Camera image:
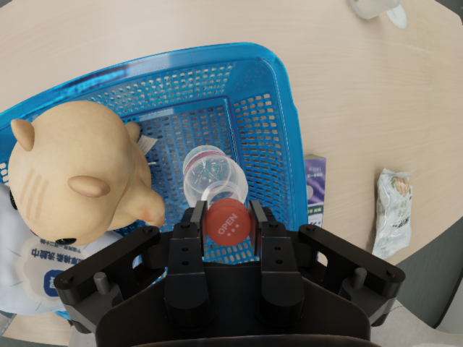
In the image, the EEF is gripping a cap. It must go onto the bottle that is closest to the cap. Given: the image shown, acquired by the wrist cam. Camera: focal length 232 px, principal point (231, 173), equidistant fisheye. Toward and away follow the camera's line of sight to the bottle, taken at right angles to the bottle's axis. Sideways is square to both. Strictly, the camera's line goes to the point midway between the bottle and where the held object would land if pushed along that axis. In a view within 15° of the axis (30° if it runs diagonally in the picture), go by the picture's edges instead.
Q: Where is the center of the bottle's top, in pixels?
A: (222, 201)
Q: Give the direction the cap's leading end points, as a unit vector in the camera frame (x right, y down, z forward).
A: [-0.03, -0.20, 0.98]
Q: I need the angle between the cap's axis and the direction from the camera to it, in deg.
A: 23 degrees
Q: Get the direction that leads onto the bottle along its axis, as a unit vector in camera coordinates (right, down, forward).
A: [-0.20, -0.21, 0.96]
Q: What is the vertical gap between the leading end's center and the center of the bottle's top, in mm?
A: 18 mm
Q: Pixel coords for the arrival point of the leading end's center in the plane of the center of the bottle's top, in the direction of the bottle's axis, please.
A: (223, 208)
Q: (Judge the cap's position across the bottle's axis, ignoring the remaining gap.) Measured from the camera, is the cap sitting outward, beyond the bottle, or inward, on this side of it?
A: Outward
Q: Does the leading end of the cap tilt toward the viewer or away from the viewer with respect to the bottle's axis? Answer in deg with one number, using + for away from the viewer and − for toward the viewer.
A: 5
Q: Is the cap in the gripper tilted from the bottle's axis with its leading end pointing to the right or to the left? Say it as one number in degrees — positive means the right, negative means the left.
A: 8
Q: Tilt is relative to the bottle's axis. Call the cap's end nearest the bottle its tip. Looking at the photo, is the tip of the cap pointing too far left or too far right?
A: It's pointing too far right.
